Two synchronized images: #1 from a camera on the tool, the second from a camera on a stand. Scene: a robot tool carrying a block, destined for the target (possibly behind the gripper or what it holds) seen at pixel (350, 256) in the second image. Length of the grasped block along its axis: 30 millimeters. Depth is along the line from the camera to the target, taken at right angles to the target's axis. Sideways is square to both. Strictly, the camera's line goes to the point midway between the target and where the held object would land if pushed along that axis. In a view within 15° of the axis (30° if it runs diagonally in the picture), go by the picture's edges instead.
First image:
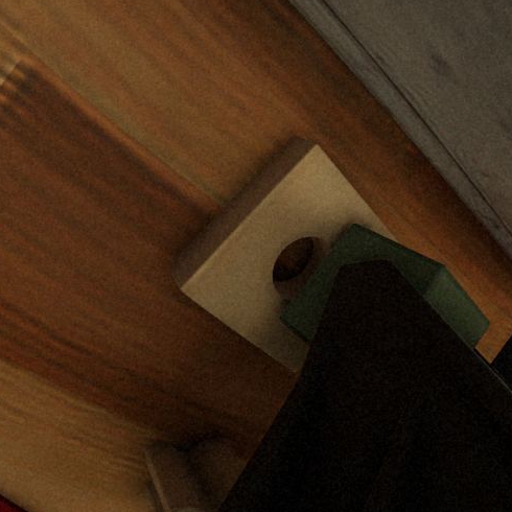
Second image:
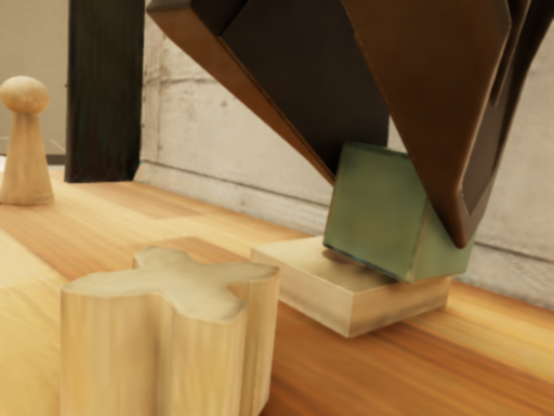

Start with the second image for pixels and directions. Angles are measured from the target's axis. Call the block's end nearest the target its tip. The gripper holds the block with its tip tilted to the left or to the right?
The tip is tilted to the left.
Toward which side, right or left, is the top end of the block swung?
right
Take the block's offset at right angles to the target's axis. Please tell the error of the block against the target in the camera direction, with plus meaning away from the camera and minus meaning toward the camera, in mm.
-7 mm
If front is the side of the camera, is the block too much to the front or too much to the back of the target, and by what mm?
Too much to the front, 7 mm.
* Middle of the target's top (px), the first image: [306, 270]
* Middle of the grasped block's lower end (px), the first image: [347, 297]
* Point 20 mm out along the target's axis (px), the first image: [351, 308]
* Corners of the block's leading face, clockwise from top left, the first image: [352, 219], [408, 278], [343, 364], [274, 318]
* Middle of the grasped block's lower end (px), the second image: [392, 260]
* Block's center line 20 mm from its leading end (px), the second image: [409, 190]
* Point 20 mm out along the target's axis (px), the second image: [358, 189]
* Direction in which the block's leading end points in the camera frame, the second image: [-0.18, 0.97, 0.19]
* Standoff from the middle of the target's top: 2 mm
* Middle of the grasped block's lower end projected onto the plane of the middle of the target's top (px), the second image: [391, 268]
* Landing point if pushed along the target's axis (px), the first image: [342, 293]
